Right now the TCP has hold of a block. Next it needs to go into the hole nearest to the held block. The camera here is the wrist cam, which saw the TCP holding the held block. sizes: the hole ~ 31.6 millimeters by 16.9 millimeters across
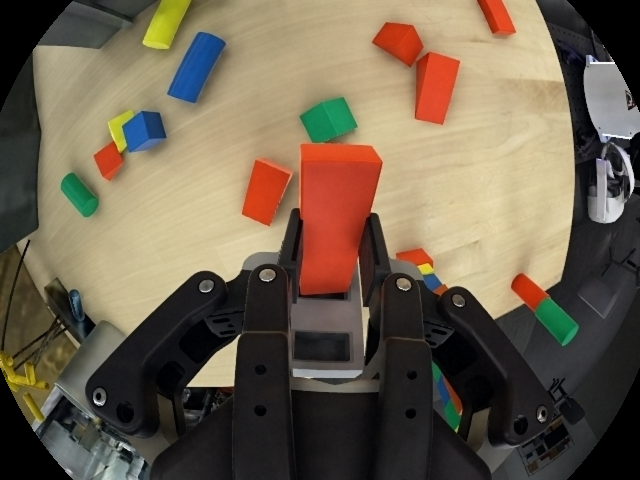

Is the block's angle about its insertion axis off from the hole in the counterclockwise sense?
Yes.
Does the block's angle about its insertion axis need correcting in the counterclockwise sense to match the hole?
No.
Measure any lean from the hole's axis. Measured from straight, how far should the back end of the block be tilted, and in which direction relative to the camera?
2°, toward the camera
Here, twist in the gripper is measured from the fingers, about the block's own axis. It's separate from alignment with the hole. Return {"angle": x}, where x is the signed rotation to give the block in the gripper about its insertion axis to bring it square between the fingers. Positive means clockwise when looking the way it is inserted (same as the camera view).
{"angle": 9}
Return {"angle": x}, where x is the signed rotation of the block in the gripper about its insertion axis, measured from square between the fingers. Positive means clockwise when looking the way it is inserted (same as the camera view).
{"angle": -9}
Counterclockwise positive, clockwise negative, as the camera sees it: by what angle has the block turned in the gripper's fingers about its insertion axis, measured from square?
9°
